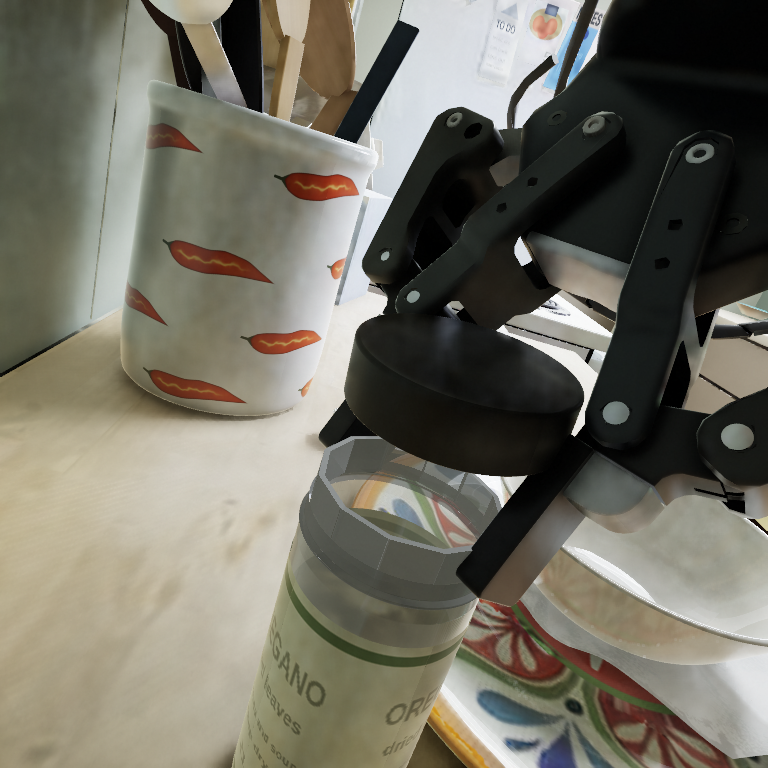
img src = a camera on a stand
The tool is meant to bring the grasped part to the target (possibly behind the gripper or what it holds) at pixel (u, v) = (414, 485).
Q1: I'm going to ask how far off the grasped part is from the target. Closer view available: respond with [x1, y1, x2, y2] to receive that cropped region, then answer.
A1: [250, 270, 650, 670]
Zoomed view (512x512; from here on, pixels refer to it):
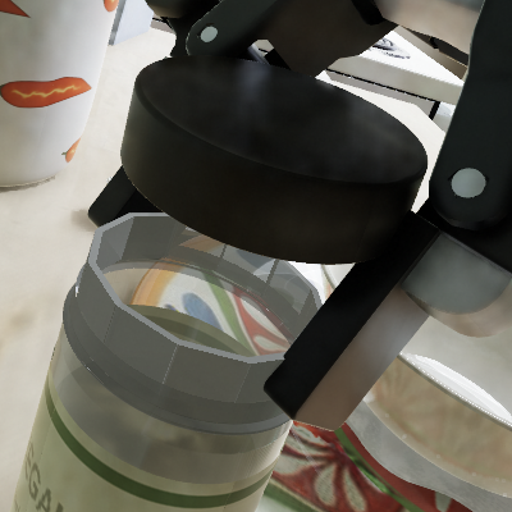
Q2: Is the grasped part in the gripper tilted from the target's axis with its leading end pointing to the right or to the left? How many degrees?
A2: right, 3 deg
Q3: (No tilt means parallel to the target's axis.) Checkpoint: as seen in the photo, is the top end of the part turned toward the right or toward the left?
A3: left
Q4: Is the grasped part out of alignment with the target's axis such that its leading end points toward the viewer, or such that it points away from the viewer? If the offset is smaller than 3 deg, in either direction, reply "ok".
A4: away
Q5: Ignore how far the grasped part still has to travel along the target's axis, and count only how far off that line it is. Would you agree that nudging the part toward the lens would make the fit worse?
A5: No
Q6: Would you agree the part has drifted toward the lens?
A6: No
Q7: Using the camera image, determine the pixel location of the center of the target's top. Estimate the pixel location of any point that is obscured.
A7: (209, 276)
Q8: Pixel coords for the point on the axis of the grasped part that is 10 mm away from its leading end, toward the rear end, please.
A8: (276, 129)
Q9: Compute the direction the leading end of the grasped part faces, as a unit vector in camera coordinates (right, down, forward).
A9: [-0.22, 0.88, 0.42]
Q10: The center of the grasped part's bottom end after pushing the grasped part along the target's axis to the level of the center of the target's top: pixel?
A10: (227, 267)
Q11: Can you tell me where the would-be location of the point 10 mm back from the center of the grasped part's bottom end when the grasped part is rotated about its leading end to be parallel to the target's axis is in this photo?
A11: (279, 128)
